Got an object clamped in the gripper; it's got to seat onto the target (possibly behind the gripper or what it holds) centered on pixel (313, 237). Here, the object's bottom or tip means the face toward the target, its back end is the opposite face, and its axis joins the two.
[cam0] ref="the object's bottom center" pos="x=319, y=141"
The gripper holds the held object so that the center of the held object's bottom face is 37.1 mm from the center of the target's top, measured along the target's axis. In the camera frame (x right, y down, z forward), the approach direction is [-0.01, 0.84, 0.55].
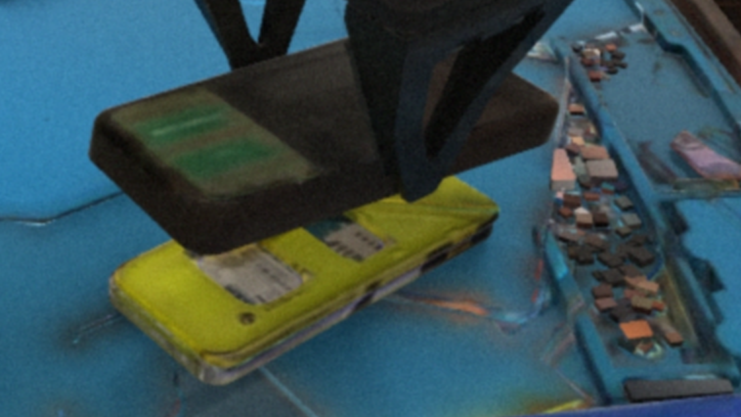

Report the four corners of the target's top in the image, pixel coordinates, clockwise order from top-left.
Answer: x=105, y=269, x=384, y=133, x=508, y=207, x=223, y=367
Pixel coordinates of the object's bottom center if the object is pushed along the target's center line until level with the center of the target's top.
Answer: x=312, y=242
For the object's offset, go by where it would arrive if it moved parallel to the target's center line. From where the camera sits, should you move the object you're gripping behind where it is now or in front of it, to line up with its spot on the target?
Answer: Behind
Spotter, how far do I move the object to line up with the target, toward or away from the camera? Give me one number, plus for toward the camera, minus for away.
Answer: -2.7 mm
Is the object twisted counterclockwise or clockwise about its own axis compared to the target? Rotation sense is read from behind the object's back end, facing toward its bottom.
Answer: Clockwise
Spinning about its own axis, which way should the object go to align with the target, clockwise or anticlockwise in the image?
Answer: It should go anticlockwise.
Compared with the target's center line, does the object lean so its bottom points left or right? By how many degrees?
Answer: Left, 5 deg
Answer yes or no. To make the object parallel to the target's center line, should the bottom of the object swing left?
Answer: No
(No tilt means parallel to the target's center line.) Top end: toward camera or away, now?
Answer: away
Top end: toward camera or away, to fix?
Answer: toward
